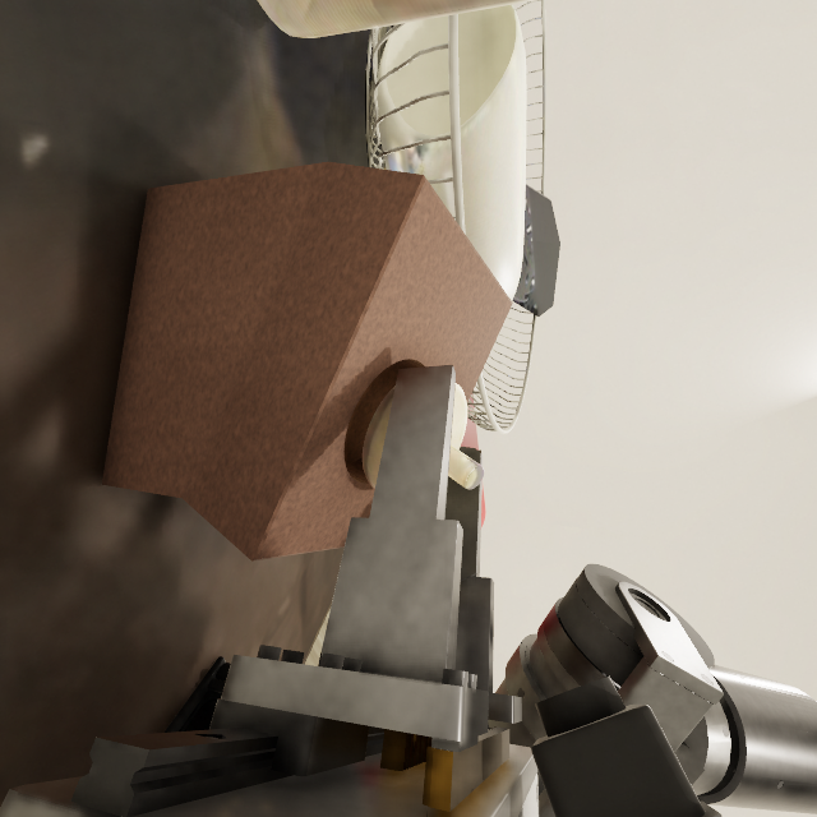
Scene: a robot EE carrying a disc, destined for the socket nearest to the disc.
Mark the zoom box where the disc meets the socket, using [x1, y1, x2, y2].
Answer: [320, 310, 540, 530]
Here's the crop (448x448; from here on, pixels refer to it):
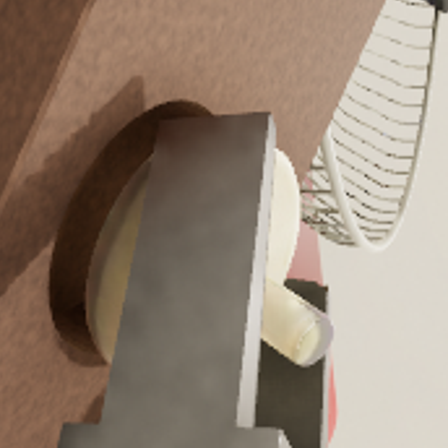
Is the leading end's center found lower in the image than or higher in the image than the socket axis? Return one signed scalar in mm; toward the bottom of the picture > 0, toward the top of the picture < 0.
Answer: 0.6
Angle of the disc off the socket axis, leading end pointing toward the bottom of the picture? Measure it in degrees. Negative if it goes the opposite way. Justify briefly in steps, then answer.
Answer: Leading end at (170, 246)
20 mm back along its center line: (275, 297)
If it were straight, that would be at (275, 300)
The difference has a component of 2.3 px toward the top of the picture
At about 6.78 px/mm, that's 2.3 / 6.78 = 0.3 mm
Its tail end leans asin(0.3 / 20) = 1° that way, so its leading end points toward the bottom of the picture
So: 1
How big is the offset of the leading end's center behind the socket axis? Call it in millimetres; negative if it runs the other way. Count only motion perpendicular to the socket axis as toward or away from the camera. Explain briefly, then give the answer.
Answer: Leading end at (170, 246), socket at (146, 229)
Gap along the axis ≈ 1.9 mm
Pushed straight in, it lands at (161, 241)
Its miss has a component of 18.6 px away from the viewer
Scale that way ≈ 3.24 px/mm
Offset = 18.6 / 3.24 = 5.7 mm
So: 5.7
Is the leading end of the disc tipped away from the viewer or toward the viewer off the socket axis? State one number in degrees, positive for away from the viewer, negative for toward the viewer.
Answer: 1
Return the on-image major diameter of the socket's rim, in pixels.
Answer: 275 px
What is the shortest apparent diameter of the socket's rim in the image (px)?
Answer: 142 px
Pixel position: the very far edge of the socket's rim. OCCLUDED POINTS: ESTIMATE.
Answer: (201, 258)
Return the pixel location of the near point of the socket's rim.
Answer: (74, 192)
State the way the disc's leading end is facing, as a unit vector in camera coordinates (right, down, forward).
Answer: [-0.78, -0.35, 0.51]
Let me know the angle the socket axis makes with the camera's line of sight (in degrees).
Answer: 59°
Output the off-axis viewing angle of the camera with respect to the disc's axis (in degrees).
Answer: 60°
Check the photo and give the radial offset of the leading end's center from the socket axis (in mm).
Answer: 5.8 mm
